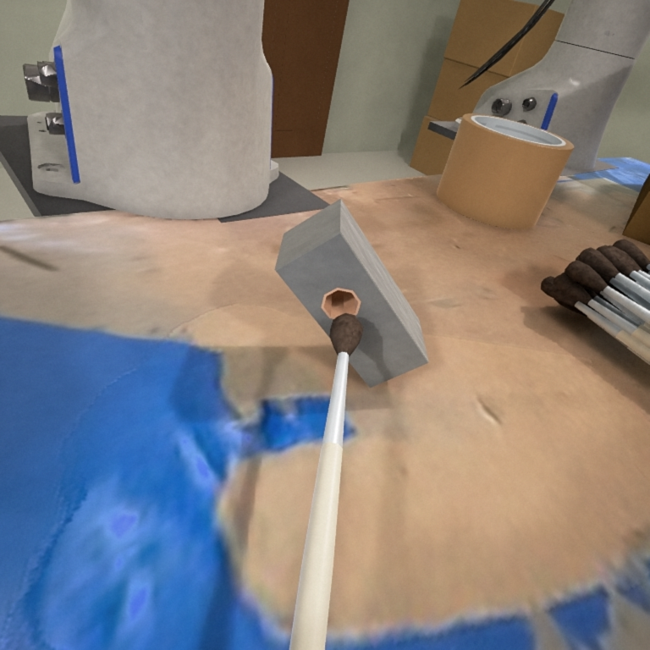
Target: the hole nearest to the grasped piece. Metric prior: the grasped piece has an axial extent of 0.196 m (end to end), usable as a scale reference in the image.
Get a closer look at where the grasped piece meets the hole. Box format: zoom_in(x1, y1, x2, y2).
zoom_in(300, 280, 440, 420)
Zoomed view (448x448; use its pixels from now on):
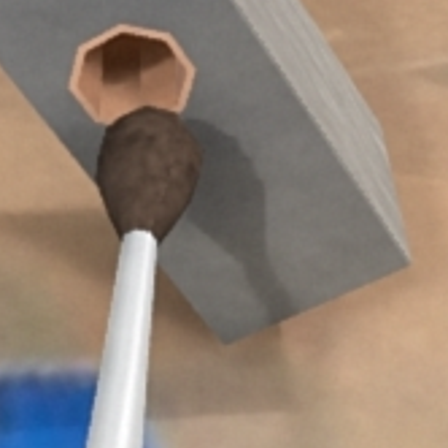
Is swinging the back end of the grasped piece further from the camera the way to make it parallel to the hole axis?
no
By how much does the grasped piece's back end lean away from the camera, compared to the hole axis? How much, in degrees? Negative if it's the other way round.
3
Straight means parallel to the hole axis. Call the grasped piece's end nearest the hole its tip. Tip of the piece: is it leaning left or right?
Right.
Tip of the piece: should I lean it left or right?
Left.
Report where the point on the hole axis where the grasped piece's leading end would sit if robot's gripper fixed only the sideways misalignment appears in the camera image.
(131, 114)
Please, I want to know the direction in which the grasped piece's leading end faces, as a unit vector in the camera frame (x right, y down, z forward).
[0.12, -0.63, 0.76]
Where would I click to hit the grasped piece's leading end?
(153, 127)
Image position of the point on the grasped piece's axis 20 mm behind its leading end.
(139, 243)
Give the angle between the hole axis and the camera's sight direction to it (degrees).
34 deg
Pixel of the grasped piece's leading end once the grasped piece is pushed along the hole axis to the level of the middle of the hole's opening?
(153, 91)
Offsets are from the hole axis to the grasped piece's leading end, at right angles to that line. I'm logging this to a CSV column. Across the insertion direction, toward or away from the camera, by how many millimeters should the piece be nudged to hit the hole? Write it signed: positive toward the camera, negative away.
2
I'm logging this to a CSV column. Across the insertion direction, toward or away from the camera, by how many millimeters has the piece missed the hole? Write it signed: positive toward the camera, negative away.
-2
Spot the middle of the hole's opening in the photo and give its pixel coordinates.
(131, 78)
